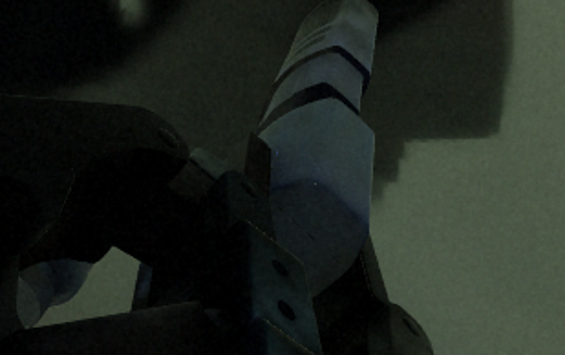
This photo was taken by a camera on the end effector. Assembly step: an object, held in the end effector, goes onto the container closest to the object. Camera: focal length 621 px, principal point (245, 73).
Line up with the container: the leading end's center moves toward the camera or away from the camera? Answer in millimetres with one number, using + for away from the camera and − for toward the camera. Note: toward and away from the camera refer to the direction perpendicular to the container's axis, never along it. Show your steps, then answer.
Leading end at (301, 161), container at (302, 133)
Gap along the axis ≈ 24.7 mm
Pushed straight on, it lands at (313, 122)
Its miss has a component of 13.9 px toward the camera
Scale that way ≈ 2.61 px/mm
Offset = 13.9 / 2.61 = 5.3 mm
Final answer: 5.3
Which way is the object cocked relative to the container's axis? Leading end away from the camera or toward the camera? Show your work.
Leading end at (301, 161)
30 mm back along its center line: (284, 221)
If it were straight, that would be at (283, 224)
The difference has a component of 2.8 px toward the camera
At about 3.16 px/mm, that's 2.8 / 3.16 = 0.9 mm
Its rear end leans asin(0.9 / 30) = 2° that way, so its leading end points away from the camera
Final answer: Away
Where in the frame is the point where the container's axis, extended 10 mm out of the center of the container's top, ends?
(297, 148)
